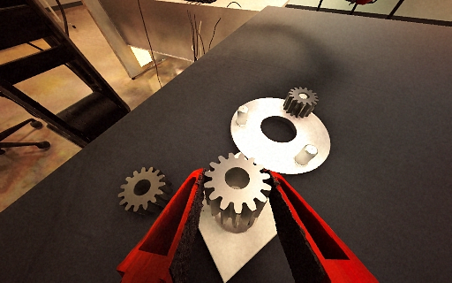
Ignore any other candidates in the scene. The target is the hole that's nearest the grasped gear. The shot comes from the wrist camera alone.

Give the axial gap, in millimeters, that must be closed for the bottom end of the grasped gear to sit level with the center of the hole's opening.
Hard to tell from nearly end-on: roughly 25 to 40 mm. A side view would help.

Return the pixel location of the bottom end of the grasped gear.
(234, 195)

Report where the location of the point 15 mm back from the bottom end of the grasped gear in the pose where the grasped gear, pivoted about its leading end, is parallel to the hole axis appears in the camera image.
(235, 190)

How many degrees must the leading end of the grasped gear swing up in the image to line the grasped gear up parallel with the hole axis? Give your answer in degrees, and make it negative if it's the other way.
12

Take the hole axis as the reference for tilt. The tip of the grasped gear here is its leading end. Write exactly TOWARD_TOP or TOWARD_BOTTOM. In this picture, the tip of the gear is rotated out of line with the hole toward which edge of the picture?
TOWARD_BOTTOM

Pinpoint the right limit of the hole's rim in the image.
(260, 204)

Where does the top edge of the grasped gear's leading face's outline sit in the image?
(233, 171)

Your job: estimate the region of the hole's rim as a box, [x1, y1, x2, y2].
[211, 180, 260, 233]

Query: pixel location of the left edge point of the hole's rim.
(211, 204)

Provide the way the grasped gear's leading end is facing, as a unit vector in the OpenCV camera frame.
[-0.02, 0.73, 0.69]

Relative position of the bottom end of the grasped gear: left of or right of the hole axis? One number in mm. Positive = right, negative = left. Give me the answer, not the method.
-2.4

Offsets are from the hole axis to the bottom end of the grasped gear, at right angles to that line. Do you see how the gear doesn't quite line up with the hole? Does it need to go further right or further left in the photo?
It needs to go further right.

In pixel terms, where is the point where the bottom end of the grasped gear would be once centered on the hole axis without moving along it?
(237, 196)

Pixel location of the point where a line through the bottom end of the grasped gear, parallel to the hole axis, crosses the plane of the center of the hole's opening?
(232, 203)

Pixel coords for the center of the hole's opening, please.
(235, 204)
